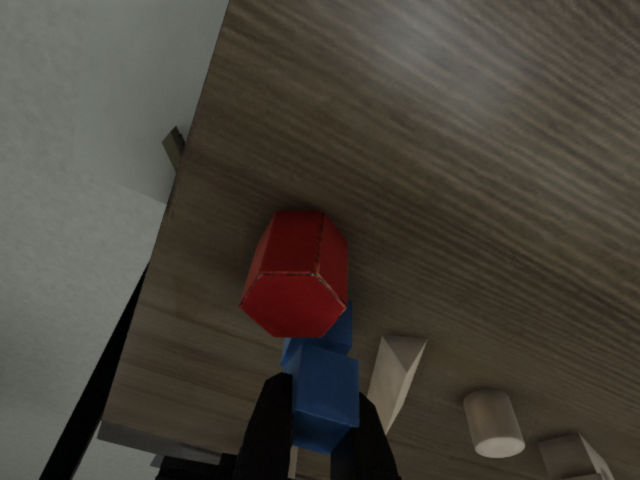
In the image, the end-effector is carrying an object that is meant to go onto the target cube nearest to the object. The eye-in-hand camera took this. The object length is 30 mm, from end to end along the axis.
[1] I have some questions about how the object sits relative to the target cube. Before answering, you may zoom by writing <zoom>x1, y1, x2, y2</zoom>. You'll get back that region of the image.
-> <zoom>200, 250, 430, 480</zoom>
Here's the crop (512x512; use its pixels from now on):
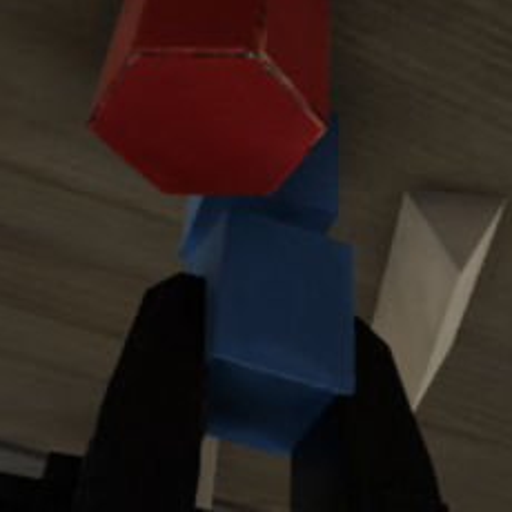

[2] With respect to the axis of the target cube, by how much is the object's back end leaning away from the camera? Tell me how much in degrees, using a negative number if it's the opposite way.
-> -0.1

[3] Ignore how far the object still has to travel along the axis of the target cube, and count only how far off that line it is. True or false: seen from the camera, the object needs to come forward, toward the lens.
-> False

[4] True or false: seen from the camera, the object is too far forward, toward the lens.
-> True

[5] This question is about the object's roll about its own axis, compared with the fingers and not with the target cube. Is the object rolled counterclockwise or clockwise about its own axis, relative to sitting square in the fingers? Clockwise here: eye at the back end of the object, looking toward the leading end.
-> clockwise

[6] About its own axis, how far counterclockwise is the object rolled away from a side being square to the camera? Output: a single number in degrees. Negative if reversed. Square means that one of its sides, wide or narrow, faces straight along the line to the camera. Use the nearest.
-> -21.6

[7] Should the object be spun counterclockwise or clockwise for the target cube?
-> Counterclockwise

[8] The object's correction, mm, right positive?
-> -2.1 mm

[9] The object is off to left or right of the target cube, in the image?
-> Right

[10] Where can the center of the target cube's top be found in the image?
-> (255, 236)

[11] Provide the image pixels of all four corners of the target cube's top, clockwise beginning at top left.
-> (208, 181), (340, 213), (297, 285), (177, 258)

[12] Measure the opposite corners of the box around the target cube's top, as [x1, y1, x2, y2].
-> [177, 181, 340, 285]

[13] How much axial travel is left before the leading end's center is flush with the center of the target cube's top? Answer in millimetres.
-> 11.4 mm

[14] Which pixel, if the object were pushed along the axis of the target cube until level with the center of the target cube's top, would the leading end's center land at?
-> (267, 213)
